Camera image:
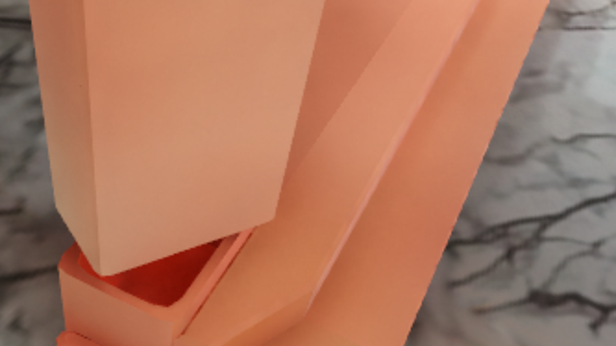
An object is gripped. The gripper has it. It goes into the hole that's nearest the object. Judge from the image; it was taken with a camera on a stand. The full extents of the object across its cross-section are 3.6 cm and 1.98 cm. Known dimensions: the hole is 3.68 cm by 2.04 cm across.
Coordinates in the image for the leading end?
(169, 209)
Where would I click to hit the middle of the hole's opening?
(171, 224)
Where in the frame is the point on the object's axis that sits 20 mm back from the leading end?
(173, 127)
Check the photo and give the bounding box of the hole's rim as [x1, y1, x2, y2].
[67, 146, 260, 315]
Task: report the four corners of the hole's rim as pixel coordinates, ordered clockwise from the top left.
(172, 146), (260, 189), (171, 315), (67, 264)
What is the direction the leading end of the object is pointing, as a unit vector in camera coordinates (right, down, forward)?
[-0.26, 0.54, 0.80]
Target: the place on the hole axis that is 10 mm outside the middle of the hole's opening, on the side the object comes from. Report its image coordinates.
(174, 187)
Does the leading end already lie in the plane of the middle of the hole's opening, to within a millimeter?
No
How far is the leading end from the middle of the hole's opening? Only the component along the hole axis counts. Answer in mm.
4.0 mm
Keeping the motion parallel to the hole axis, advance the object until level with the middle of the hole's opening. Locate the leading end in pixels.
(168, 223)
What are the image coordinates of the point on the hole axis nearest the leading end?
(173, 210)
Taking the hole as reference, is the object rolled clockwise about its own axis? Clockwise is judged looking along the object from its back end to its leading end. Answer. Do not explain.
Yes
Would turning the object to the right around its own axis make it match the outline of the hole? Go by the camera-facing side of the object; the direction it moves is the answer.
Yes
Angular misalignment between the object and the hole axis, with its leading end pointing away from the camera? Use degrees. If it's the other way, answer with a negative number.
-1
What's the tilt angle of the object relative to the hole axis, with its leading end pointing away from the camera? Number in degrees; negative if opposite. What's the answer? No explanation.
-1
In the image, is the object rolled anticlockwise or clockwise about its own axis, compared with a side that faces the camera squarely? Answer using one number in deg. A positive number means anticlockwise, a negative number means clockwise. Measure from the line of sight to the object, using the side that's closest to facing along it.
30
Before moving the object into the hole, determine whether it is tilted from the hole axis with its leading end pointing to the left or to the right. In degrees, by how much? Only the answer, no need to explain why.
1° right
